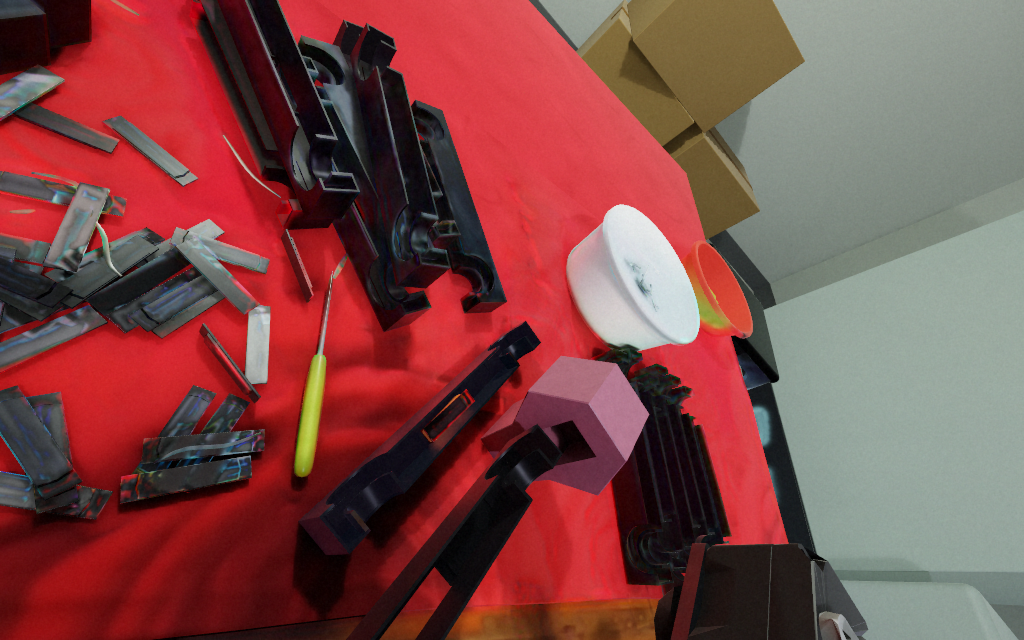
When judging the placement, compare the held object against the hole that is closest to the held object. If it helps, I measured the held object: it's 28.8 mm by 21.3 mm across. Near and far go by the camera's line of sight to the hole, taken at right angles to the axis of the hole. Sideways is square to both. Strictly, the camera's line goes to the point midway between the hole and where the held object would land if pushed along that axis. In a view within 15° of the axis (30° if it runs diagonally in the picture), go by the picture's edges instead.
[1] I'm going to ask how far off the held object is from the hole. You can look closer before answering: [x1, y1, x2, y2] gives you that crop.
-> [360, 340, 640, 620]
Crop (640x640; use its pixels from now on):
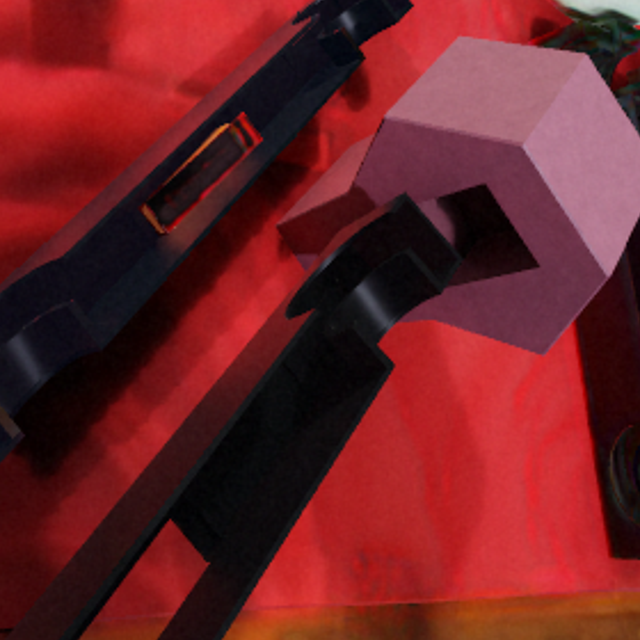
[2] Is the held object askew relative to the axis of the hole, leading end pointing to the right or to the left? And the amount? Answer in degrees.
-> 1° left
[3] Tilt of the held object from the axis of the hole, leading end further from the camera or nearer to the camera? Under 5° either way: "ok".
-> ok
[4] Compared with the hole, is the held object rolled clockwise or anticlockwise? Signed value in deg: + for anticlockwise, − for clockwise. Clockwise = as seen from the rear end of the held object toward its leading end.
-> 9
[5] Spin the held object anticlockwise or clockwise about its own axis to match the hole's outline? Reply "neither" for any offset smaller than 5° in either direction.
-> clockwise
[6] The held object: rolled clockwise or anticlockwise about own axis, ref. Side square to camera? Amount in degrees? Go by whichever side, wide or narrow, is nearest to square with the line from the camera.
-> 16° clockwise
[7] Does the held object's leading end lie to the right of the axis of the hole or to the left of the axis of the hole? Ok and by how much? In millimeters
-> 12 mm left
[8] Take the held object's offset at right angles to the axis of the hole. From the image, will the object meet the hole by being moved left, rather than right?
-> No
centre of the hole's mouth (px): (464, 237)
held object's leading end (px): (398, 244)
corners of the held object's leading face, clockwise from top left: (339, 230), (405, 191), (463, 258), (393, 293)
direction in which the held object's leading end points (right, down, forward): [0.51, -0.40, 0.76]
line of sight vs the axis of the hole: 48°
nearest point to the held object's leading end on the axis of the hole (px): (439, 273)
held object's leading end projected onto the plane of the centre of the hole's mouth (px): (425, 210)
